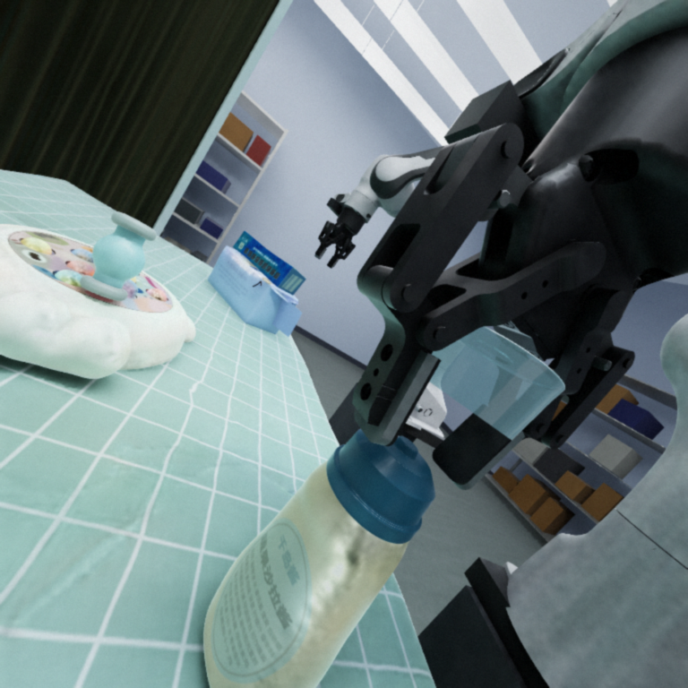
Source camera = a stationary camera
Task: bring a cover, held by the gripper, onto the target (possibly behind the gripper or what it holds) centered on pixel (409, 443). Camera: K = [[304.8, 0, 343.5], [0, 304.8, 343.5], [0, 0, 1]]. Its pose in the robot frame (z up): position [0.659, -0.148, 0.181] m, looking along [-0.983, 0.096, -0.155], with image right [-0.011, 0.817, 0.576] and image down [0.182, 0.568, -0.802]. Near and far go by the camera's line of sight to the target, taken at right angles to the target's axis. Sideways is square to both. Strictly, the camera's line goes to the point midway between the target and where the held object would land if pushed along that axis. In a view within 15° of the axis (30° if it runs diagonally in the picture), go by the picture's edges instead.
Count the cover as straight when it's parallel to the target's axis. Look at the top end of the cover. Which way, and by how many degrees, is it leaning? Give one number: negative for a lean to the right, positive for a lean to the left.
+2°
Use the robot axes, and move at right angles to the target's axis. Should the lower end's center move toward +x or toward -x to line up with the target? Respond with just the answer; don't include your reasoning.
-x
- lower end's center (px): (456, 401)
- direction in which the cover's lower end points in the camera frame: [-0.58, 0.81, 0.06]
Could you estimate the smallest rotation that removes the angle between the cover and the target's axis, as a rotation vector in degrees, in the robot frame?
[0, 6, 0]
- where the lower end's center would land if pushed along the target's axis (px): (415, 451)
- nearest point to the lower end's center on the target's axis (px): (449, 394)
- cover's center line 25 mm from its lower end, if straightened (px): (496, 353)
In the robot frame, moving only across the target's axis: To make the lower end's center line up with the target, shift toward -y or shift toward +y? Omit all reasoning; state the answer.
-y
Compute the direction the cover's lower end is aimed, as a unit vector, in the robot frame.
[0.10, 0.00, -1.00]
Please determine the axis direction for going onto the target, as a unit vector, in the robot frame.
[0.00, 0.00, -1.00]
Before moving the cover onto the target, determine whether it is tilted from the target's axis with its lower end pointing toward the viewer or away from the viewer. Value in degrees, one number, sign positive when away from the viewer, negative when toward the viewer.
-5
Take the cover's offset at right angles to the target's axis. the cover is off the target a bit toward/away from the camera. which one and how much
toward, 3.5 mm
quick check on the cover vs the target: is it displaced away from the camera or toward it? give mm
toward the camera, 3.5 mm
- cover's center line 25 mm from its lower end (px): (493, 352)
